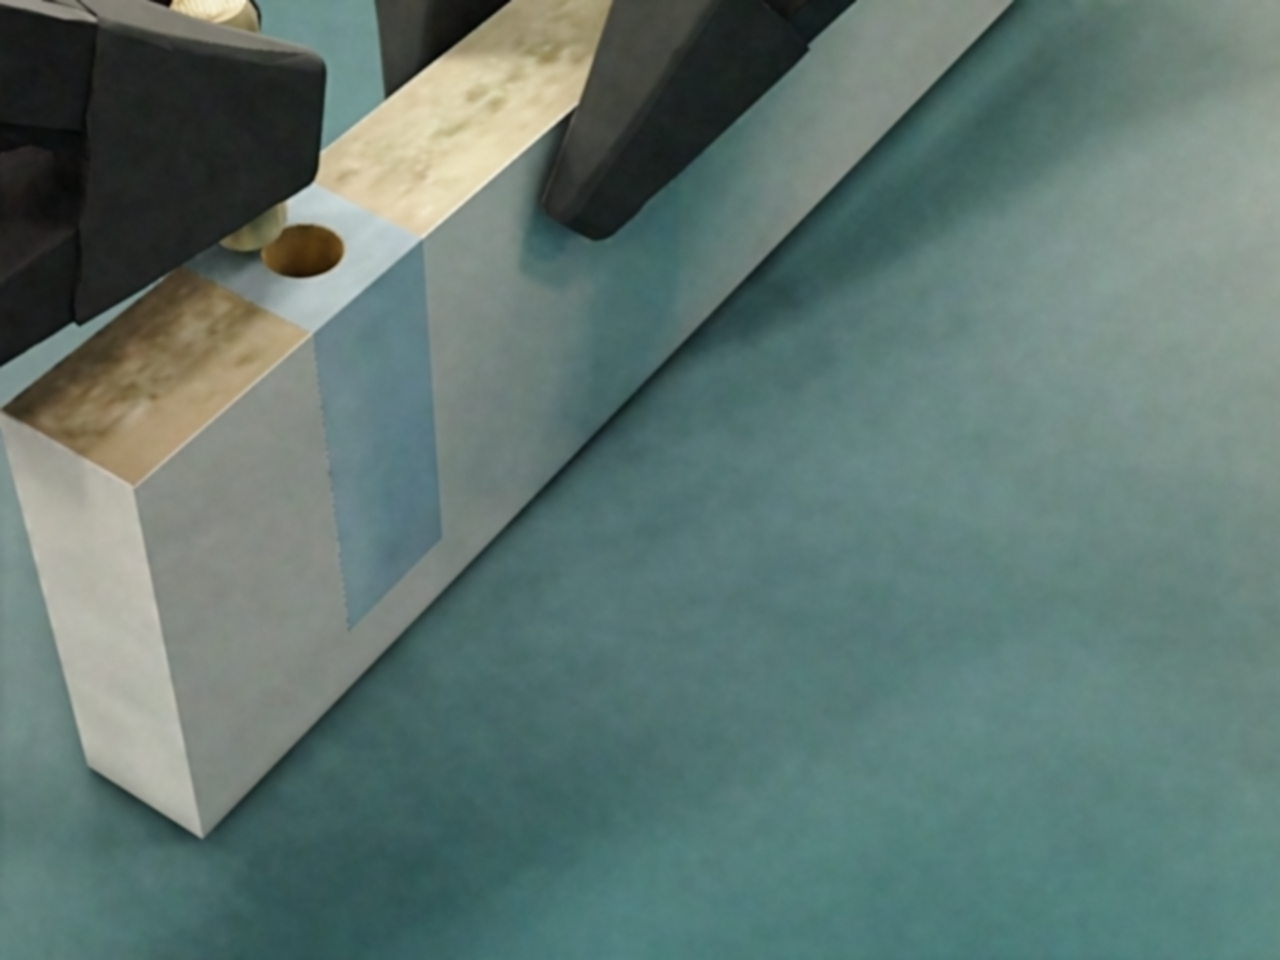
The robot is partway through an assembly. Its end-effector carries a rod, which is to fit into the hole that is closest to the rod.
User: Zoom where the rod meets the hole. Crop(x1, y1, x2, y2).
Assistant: crop(40, 0, 490, 450)
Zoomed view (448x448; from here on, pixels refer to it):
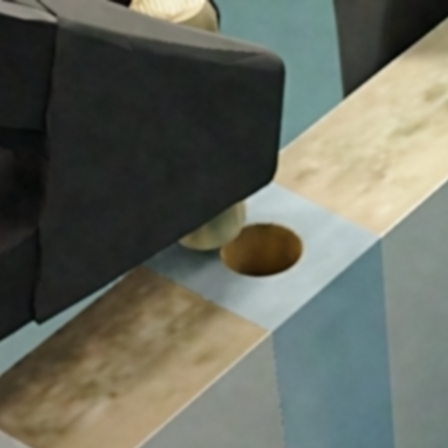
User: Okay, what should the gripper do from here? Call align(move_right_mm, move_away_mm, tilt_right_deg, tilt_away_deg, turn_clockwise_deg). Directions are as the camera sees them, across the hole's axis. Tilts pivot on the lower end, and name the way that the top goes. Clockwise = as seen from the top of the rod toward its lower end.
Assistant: align(4.9, -1.9, 3, -3, 0)
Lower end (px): x=207, y=229
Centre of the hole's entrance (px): x=262, y=249
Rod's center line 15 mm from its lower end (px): x=184, y=97
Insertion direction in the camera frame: [-0.05, 0.69, 0.73]
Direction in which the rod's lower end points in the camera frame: [0.02, 0.72, 0.69]
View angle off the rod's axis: 54°
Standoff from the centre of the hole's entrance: 1.6 mm
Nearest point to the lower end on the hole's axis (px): x=260, y=237
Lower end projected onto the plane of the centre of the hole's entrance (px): x=209, y=241
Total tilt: 4°
